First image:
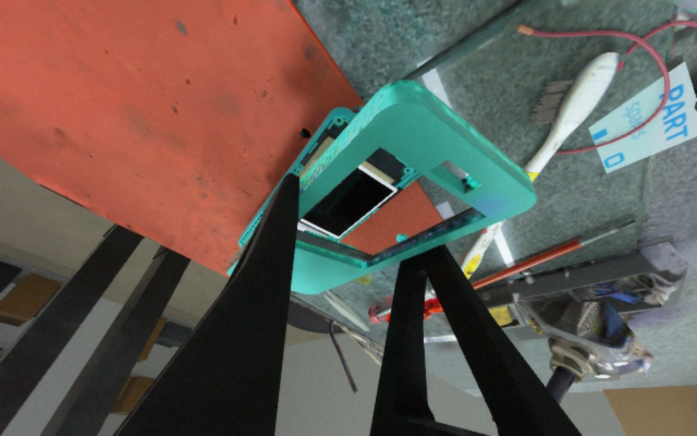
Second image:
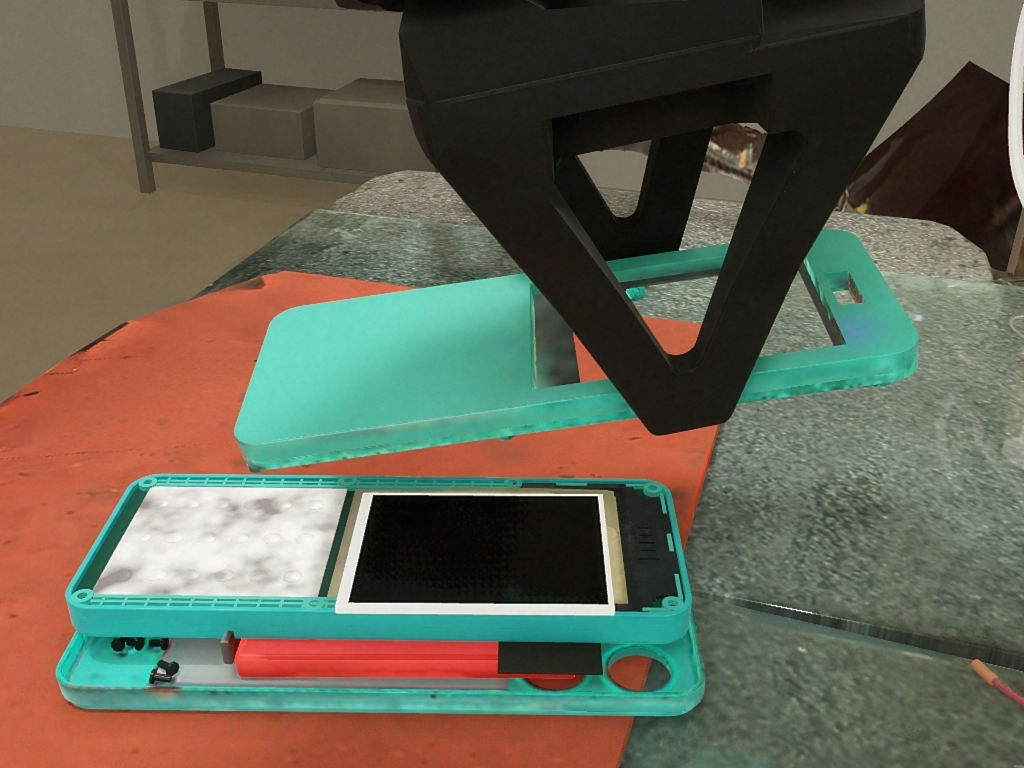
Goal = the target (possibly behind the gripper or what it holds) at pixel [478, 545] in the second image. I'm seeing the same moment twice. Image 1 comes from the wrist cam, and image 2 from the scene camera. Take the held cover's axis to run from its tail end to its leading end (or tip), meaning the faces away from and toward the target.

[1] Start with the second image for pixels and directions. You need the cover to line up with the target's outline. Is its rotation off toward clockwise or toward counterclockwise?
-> It's off toward counterclockwise.
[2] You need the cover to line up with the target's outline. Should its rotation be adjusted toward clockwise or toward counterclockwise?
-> It should be adjusted toward clockwise.
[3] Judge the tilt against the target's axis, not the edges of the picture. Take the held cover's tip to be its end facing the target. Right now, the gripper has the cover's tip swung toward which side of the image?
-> Right
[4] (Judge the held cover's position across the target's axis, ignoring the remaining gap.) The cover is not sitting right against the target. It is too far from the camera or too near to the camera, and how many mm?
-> Too far from the camera, by 10.6 mm.
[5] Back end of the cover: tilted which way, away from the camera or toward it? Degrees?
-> Toward the camera, 6°
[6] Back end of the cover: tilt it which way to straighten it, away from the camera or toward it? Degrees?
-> Away from the camera, 6°
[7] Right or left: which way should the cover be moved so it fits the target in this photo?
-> left
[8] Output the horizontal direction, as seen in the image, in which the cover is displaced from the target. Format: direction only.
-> right
